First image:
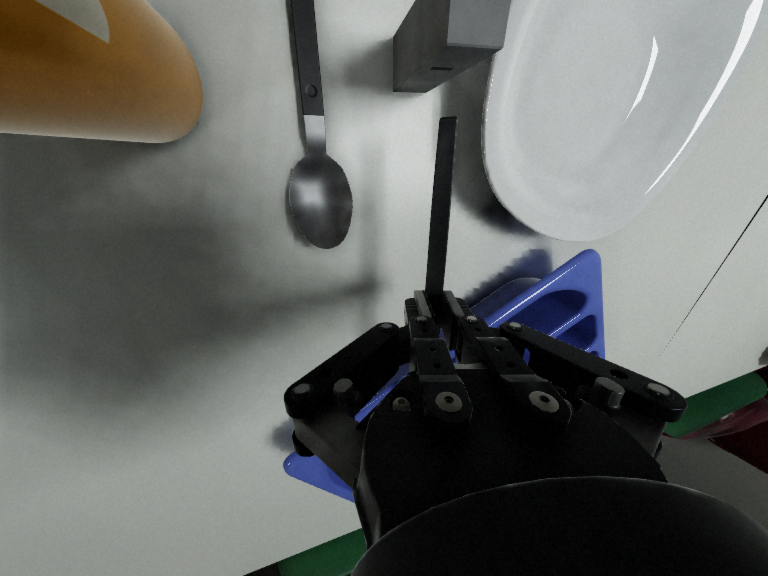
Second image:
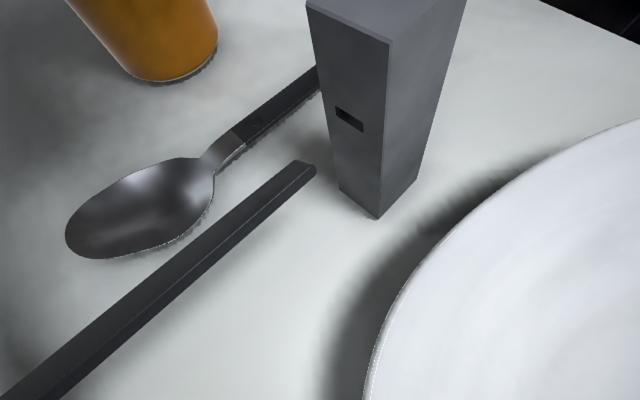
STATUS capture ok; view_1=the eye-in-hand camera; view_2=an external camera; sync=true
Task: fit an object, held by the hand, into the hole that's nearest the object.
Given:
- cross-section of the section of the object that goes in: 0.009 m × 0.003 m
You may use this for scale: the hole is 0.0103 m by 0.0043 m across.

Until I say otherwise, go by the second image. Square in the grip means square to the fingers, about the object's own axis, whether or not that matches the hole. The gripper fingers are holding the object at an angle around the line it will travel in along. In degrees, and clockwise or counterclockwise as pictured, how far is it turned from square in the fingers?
18 degrees, counterclockwise

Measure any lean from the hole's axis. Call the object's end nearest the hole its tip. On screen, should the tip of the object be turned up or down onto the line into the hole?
up

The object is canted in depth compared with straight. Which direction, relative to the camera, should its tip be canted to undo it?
Toward the camera

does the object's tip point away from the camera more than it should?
yes

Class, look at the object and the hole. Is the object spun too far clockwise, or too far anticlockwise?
anticlockwise

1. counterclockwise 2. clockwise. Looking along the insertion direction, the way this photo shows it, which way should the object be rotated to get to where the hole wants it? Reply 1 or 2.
2

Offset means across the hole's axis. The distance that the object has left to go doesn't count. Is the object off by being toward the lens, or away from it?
Toward the lens, 5 mm.
